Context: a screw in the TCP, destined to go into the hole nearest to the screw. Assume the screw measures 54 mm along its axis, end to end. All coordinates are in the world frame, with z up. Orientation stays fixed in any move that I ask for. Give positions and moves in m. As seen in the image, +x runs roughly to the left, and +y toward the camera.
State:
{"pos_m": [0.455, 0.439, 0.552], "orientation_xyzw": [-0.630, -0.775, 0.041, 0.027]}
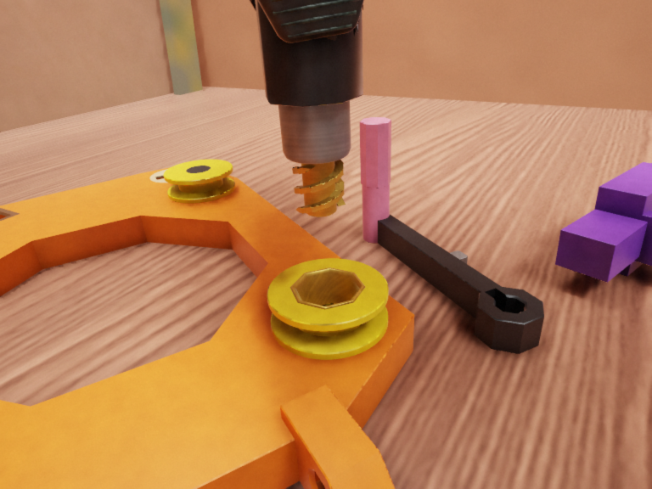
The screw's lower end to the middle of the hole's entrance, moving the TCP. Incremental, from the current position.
[0.000, -0.003, -0.024]
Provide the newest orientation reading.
[-0.630, -0.775, 0.041, 0.027]
